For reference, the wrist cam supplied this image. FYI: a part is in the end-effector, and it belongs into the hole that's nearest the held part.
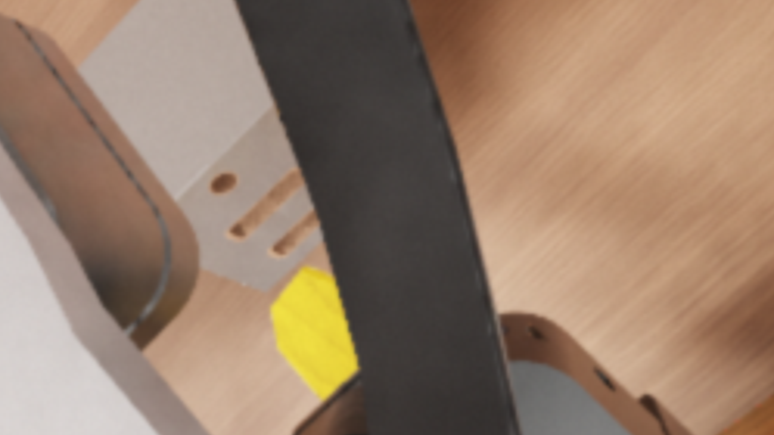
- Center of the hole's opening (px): (268, 204)
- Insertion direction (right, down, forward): [-0.40, -0.70, 0.59]
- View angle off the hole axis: 52.8°
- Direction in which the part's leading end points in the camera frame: [-0.48, -0.67, 0.57]
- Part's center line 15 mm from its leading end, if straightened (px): (322, 344)
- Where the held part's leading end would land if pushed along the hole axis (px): (252, 213)

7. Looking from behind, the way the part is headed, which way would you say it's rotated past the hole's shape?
Counterclockwise.

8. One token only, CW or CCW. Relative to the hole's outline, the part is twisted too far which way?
CCW

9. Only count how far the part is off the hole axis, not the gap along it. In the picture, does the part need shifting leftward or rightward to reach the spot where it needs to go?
It needs shifting rightward.

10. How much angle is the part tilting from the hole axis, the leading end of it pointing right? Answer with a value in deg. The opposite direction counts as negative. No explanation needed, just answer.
-4.7
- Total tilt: 4.8°
